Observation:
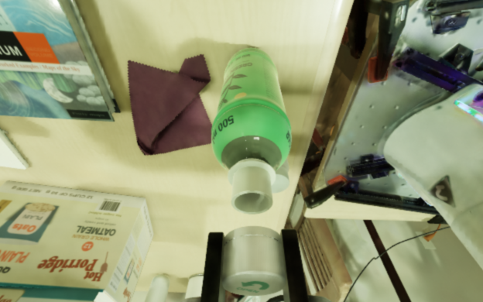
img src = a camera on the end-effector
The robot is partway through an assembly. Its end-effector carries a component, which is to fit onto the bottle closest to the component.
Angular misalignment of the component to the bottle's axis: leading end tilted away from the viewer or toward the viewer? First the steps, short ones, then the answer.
If it were straight, the component would be seen about 66° from end-on
It's seen about 63° from end-on
Its back end leans 66 - 63 = 3° toward the viewer, so its leading end points away from the viewer
Answer: Away
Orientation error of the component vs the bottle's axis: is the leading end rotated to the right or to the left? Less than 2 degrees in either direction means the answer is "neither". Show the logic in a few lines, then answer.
Leading end at [252, 241]
20 mm back along its center line: [254, 284]
If it were straight, that would be at [253, 285]
The difference has a component of 0.8 px to the right
At about 2.2 px/mm, that's 0.8 / 2.2 = 0.4 mm
Its back end leans asin(0.4 / 20) = 1° that way, so its leading end points to the left
Answer: neither
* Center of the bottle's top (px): [251, 203]
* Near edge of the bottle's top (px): [251, 190]
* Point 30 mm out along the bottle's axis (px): [252, 256]
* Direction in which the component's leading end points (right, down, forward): [0.00, -0.63, 0.77]
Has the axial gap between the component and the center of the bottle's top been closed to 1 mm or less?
No
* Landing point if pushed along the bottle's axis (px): [252, 205]
